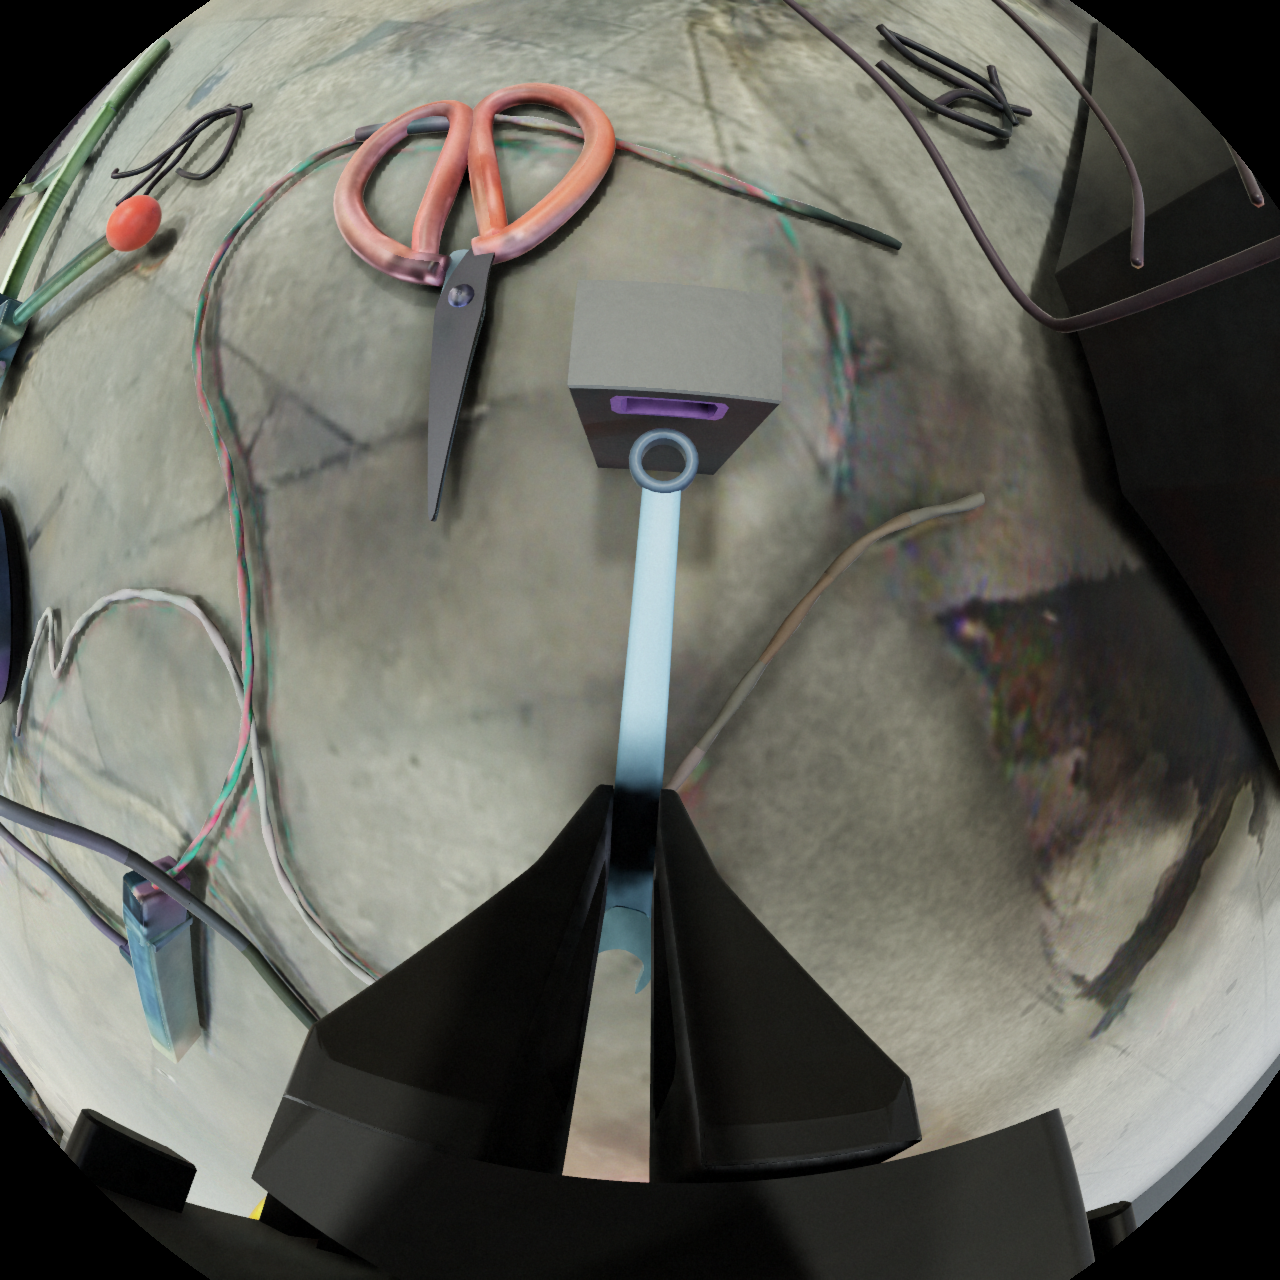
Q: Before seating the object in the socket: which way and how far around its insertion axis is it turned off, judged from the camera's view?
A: counterclockwise 3°
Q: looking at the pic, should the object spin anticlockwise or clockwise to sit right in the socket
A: clockwise
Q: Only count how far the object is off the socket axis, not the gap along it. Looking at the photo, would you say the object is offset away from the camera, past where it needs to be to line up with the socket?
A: Yes
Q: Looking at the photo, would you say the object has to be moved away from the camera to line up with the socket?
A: No
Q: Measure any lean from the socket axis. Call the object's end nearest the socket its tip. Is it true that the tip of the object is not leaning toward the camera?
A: Yes
